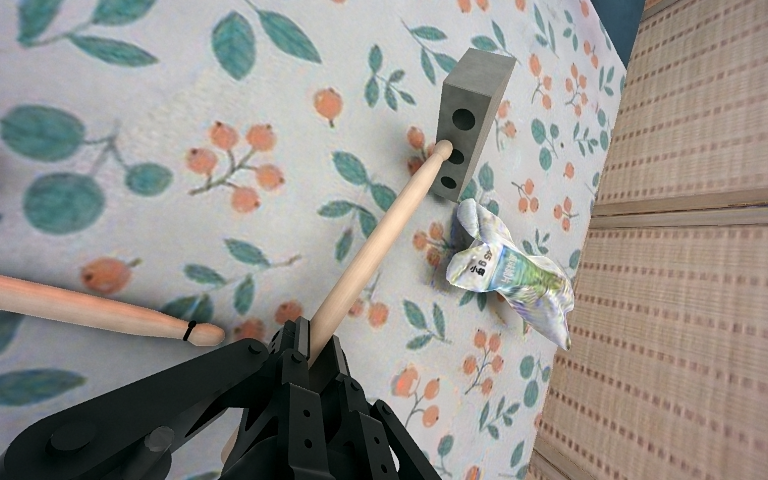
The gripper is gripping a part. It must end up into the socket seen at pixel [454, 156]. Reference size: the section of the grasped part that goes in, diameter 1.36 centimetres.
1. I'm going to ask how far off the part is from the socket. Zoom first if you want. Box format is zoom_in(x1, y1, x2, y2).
zoom_in(400, 90, 520, 210)
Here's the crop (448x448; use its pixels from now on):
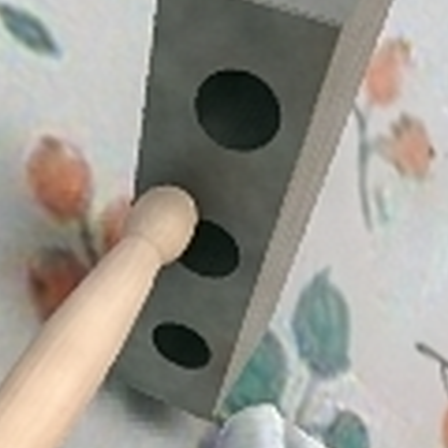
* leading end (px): (179, 197)
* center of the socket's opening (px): (204, 249)
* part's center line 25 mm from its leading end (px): (118, 286)
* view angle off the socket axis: 50 deg
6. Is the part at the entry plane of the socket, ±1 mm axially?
yes
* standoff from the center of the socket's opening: 0.3 mm
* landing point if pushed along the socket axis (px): (179, 196)
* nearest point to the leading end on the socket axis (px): (203, 250)
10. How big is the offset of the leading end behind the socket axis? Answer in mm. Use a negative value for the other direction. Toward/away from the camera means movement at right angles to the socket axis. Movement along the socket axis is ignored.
-8.8
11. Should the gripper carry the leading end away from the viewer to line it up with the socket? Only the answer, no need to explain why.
yes
